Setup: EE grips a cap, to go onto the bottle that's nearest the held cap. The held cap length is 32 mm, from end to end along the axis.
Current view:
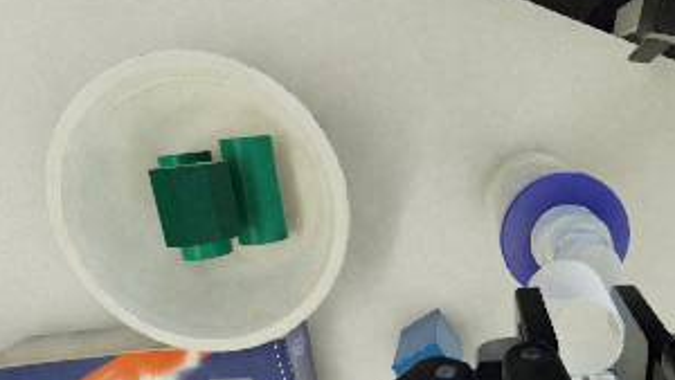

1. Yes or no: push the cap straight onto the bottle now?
No. Tilt the cap's back end 4 degrees up in the image, pivoting on its leading end. Move the cap 9 mm right and 8 mm up in the image. Then push it straight on.
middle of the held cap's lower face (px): (564, 297)
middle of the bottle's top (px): (594, 271)
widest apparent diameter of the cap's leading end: 80 px
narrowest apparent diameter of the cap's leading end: 73 px
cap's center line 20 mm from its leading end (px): (576, 323)
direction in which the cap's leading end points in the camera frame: [-0.02, -0.35, 0.94]
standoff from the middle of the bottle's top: 2 mm
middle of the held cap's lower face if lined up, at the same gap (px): (595, 273)
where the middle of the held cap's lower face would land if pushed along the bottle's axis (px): (563, 295)
